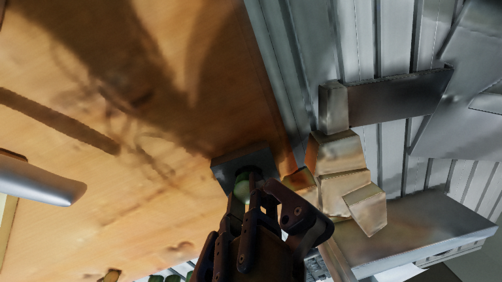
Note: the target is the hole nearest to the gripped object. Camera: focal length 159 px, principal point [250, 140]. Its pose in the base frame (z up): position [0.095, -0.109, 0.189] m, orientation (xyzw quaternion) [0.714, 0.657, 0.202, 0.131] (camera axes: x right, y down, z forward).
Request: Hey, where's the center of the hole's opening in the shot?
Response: [249, 177]

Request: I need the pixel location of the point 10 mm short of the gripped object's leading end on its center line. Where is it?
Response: [248, 187]

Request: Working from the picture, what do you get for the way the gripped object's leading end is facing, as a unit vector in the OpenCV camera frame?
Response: [0.05, -0.30, 0.95]

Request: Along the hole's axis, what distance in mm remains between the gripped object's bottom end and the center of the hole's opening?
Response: 6.7 mm

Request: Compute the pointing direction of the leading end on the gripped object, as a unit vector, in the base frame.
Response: [0.17, 0.15, -0.97]

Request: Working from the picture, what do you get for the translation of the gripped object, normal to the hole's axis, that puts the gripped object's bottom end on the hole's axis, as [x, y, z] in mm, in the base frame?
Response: [-5.2, 1.3, 0.0]

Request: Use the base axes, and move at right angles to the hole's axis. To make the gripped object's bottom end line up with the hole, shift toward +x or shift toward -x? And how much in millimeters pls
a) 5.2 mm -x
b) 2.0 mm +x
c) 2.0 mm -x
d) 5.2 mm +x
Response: a

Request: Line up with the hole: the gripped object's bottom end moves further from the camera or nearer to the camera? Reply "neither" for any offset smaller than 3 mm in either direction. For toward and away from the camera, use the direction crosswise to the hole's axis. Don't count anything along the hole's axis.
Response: Nearer

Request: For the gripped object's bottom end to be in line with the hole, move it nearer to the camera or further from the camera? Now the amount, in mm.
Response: 5.2 mm nearer

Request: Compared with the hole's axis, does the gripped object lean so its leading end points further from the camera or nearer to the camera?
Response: Further

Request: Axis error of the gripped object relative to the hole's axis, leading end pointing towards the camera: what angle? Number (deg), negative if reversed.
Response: -11

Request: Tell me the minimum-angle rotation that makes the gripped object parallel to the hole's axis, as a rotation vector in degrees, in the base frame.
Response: [-9, 10, 0]
